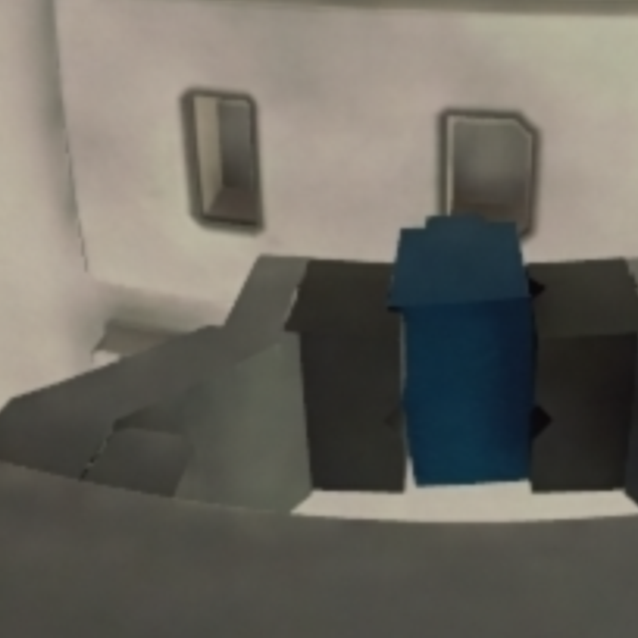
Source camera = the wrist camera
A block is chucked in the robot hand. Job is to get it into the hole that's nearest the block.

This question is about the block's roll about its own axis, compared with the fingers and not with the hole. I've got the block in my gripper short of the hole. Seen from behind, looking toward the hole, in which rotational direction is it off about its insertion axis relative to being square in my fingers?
Counter-clockwise

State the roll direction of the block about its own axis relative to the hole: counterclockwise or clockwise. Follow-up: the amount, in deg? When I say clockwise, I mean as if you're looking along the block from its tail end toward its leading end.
6° counterclockwise

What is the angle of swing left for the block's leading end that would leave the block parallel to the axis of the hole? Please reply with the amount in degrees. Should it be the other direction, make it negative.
-3

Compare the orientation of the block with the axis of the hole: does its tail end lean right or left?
Right

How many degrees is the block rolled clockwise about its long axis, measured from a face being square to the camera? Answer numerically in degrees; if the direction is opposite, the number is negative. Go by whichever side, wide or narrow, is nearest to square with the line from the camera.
-4

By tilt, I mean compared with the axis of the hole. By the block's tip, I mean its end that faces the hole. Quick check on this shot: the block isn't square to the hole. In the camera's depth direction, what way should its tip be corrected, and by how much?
Toward the camera, 8°

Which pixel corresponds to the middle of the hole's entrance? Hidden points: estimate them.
(489,183)

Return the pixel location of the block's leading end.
(467,277)

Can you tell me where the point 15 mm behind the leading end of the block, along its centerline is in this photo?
(469,342)

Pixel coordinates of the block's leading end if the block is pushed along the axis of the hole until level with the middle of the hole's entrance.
(475,189)

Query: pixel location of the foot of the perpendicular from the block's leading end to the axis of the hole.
(483,271)
